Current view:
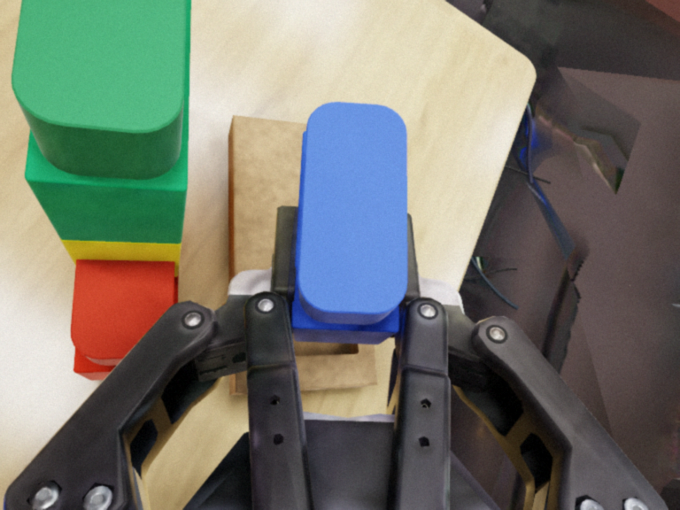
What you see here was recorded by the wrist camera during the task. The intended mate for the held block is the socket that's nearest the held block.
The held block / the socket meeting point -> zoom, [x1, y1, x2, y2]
[190, 70, 530, 410]
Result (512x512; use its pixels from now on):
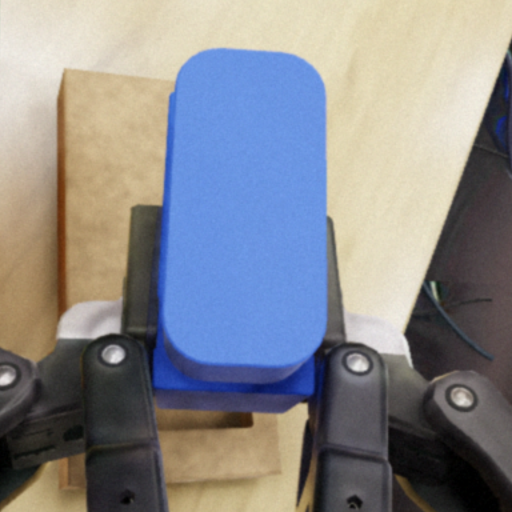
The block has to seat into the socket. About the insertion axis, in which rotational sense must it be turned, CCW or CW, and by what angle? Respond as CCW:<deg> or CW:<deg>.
CCW:6
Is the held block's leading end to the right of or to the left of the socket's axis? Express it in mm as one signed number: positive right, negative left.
0.5
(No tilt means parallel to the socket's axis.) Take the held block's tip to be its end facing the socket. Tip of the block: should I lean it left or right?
Left.
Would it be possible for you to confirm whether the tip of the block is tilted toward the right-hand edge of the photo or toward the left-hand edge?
It is tilted toward the right-hand edge.
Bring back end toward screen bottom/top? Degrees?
Toward screen top, 2°
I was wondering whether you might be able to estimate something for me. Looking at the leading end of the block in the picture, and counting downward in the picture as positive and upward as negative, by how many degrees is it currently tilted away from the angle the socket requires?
-2°
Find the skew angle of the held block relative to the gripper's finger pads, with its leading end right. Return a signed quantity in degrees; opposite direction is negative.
0
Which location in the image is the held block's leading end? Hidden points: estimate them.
(225, 284)
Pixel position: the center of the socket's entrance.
(190, 314)
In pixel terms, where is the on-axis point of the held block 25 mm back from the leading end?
(233, 254)
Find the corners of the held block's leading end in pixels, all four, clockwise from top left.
(169, 164), (288, 171), (286, 414), (155, 408)
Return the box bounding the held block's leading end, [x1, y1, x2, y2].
[155, 164, 288, 414]
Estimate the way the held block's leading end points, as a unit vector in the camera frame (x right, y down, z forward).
[-0.07, 0.27, 0.96]
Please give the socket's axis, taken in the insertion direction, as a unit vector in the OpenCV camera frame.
[-0.32, 0.29, 0.90]
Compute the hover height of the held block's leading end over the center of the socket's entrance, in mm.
29.8
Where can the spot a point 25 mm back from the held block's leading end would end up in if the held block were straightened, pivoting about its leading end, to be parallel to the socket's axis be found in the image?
(262, 251)
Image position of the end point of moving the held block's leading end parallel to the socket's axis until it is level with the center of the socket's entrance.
(192, 313)
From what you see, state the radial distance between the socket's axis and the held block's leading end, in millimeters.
0.6
